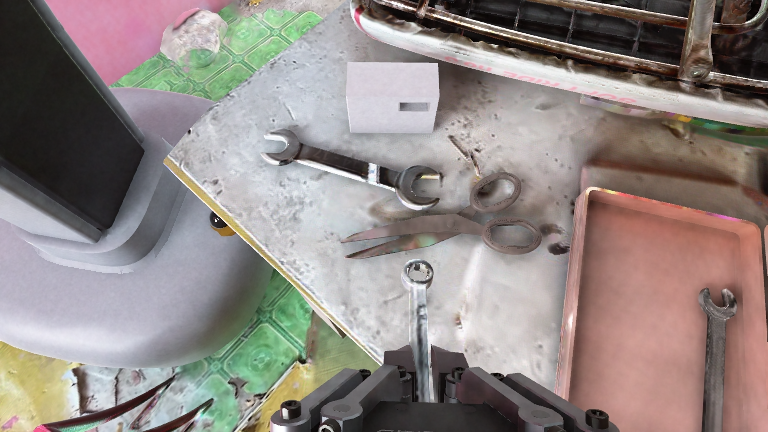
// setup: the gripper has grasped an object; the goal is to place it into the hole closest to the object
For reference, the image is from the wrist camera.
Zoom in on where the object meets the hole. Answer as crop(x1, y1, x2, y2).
crop(250, 32, 650, 432)
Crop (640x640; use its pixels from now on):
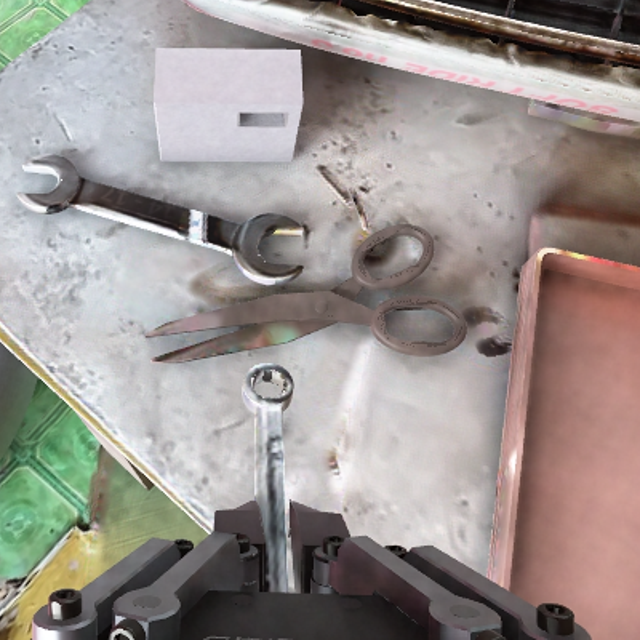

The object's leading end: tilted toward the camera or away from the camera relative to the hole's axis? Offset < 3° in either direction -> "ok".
away

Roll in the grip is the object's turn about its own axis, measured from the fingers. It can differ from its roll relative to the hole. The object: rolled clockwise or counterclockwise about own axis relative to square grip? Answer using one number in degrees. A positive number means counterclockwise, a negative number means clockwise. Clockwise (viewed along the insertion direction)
-1

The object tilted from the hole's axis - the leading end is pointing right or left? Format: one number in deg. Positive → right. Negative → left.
-1

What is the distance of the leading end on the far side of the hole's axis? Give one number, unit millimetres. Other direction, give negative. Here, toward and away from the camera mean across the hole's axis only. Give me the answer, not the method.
-13

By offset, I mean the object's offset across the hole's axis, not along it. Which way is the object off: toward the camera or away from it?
Toward the camera, 13 mm.

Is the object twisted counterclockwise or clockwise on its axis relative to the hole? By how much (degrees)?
counterclockwise, 1°
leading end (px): (267, 368)
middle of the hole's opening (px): (262, 120)
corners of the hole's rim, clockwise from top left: (239, 112), (286, 113), (284, 126), (239, 126)
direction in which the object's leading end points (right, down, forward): [0.01, -0.76, 0.65]
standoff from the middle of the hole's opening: 118 mm
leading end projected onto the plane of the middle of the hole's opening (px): (262, 100)
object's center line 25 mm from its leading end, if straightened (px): (268, 437)
